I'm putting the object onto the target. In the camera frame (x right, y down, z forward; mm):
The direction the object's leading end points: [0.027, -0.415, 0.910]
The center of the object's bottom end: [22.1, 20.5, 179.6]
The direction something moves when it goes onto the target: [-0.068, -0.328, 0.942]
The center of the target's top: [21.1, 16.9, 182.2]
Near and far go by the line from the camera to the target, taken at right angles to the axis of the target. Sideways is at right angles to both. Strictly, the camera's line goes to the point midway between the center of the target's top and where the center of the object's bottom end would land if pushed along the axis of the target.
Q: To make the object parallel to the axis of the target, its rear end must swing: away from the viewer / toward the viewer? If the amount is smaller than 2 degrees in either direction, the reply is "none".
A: Toward
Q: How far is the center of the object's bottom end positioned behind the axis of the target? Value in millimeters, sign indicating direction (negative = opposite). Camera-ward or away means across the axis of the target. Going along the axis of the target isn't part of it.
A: 2.7
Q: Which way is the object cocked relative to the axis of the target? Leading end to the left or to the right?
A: Right
